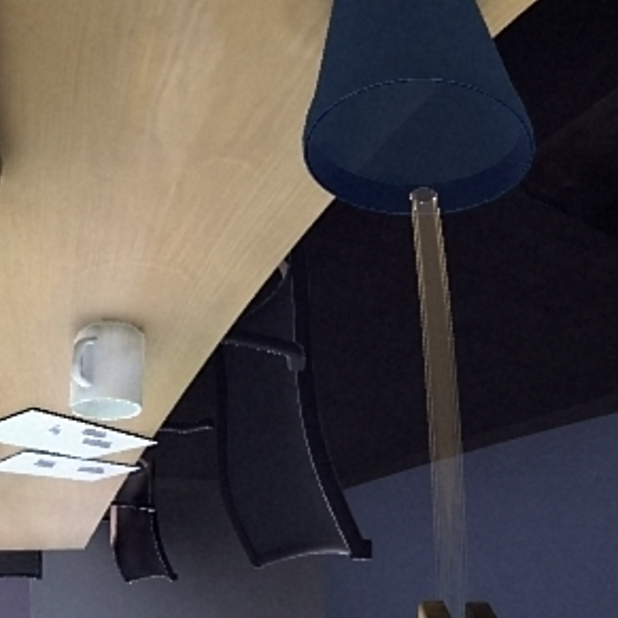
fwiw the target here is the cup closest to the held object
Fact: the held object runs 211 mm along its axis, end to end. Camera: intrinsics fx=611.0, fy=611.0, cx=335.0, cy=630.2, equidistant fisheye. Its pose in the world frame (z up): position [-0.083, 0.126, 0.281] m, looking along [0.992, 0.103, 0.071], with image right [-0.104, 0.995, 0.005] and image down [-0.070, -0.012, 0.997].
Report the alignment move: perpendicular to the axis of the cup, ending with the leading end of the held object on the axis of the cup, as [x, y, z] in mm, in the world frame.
[-3.4, -1.4, 0.0]
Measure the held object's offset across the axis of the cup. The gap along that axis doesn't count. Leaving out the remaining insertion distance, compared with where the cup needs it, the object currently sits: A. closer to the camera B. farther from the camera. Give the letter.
B
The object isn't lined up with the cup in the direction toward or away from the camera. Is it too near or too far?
Too far
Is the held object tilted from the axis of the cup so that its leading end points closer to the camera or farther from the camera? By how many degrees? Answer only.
Farther, 6 degrees
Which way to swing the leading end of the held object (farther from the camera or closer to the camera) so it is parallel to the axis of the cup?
Closer
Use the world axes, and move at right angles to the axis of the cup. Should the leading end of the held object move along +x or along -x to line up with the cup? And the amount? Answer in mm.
-x, 3 mm
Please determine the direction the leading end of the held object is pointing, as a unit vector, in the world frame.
[0.12, 0.00, -0.99]
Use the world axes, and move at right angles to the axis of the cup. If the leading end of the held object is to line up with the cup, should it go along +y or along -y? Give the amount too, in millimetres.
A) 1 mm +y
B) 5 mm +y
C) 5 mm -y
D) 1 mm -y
D
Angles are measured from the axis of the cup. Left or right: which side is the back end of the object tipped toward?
Right
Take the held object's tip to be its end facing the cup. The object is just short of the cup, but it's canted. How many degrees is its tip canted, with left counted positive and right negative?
+2°
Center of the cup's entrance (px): (419, 155)
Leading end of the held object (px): (423, 195)
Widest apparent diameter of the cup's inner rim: 223 px
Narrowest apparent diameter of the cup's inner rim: 131 px
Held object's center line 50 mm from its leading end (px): (434, 302)
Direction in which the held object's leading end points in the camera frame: [-0.01, -1.00, 0.04]
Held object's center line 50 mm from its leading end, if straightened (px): (431, 310)
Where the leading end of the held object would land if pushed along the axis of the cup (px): (420, 161)
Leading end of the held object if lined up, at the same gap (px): (422, 189)
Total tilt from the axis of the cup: 7 degrees
